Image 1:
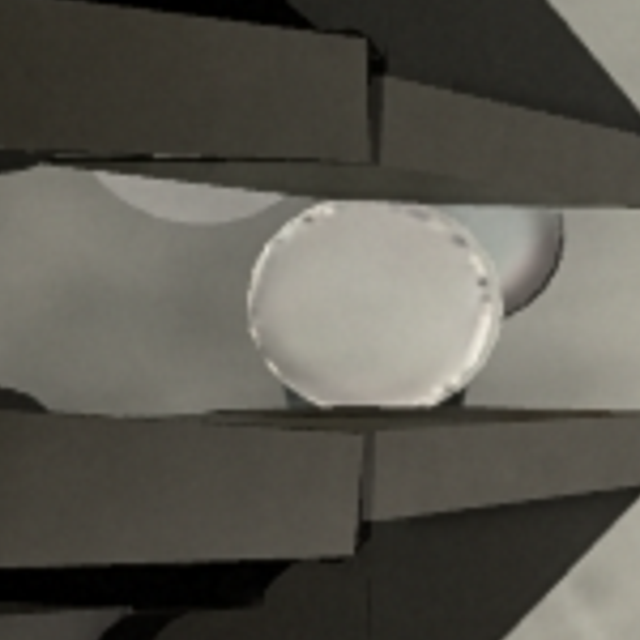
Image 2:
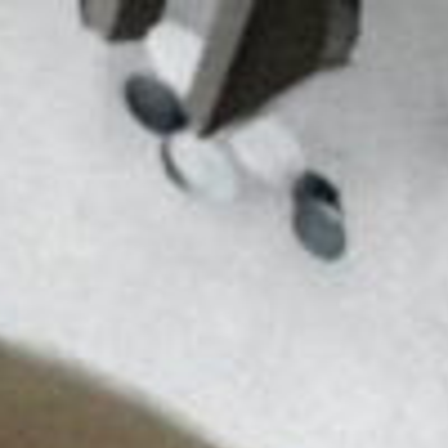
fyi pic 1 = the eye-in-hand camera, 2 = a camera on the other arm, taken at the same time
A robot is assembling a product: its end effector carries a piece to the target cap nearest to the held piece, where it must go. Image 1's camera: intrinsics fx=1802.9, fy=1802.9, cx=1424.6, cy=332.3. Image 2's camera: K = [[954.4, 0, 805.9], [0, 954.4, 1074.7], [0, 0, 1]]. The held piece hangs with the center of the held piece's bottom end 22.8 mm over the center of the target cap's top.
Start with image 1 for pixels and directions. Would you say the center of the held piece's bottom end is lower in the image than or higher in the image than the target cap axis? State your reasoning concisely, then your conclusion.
Leading end at x=381, y=305, target cap at x=457, y=231
Gap along the axis ≈ 22.8 mm
Pushed straight on, it lands at x=415, y=294
Its miss has a component of 61.7 px down in the image
Scale that way ≈ 10.05 px/mm
Offset = 61.7 / 10.05 = 6.1 mm
So: Lower

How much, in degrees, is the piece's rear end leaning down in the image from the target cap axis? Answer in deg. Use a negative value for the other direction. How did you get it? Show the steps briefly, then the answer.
Leading end at x=381, y=305
10 mm back along its center line: x=351, y=308
If it were straight, that would be at x=363, y=311
The difference has a component of 3.1 px up in the image
At about 12.12 px/mm, that's 3.1 / 12.12 = 0.3 mm
Its rear end leans asin(0.3 / 10) = 2° that way, so its leading end points down in the image
So: -2

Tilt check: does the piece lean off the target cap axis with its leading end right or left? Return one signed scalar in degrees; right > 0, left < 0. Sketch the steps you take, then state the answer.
Leading end at x=381, y=305
10 mm back along its center line: x=351, y=308
If it were straight, that would be at x=363, y=311
The difference has a component of 11.1 px left
At about 13.94 px/mm, that's 11.1 / 13.94 = 0.8 mm
Its rear end leans asin(0.8 / 10) = 5° that way, so its leading end points right
So: 5

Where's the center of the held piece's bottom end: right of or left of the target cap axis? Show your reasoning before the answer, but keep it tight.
Leading end at x=381, y=305, target cap at x=457, y=231
Gap along the axis ≈ 22.8 mm
Pushed straight on, it lands at x=415, y=294
Its miss has a component of 44.1 px left
Scale that way ≈ 11.38 px/mm
Offset = 44.1 / 11.38 = 3.9 mm
So: Left
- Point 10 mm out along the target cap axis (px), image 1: x=445, y=233
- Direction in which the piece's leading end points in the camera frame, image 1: [-0.31, -0.04, 0.95]
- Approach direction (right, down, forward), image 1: [-0.38, -0.06, 0.92]
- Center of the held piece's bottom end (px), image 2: x=187, y=66
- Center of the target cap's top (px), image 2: x=199, y=164
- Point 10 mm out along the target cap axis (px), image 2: x=201, y=135
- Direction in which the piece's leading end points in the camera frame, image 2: [-0.62, 0.14, 0.77]
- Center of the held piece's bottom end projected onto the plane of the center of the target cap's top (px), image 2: x=183, y=137

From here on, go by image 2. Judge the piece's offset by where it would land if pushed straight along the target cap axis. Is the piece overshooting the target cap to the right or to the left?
left
